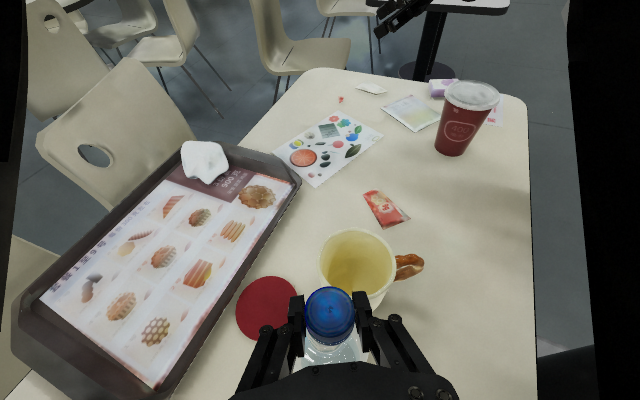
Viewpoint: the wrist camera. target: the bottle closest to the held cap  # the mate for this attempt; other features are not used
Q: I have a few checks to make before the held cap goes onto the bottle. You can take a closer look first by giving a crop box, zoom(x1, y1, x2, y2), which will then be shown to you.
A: zoom(280, 290, 380, 390)
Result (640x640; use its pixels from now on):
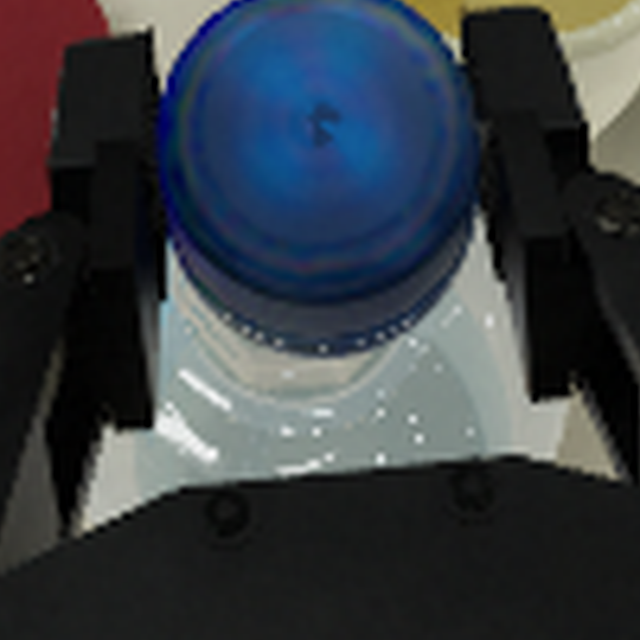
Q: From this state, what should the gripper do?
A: Tilt the held cap's upper end 6° down in the image, pivoting on its bottom. Move the held cap 3.3 mm left and 2.5 mm down in the image. Then slide it straight on.
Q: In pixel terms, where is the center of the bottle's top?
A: [288, 230]
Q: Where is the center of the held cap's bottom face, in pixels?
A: [319, 190]
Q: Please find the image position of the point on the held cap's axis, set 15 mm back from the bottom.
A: [317, 131]
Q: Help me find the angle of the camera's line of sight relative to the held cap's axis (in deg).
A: 20°
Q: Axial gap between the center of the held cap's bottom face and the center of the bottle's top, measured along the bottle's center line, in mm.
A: Unclear when looking along the axis: roughly 0 to 13 mm. A side view would help.
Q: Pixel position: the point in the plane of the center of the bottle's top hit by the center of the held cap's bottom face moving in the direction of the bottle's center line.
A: [320, 204]
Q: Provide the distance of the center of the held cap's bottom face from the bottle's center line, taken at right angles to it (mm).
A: 4.2 mm
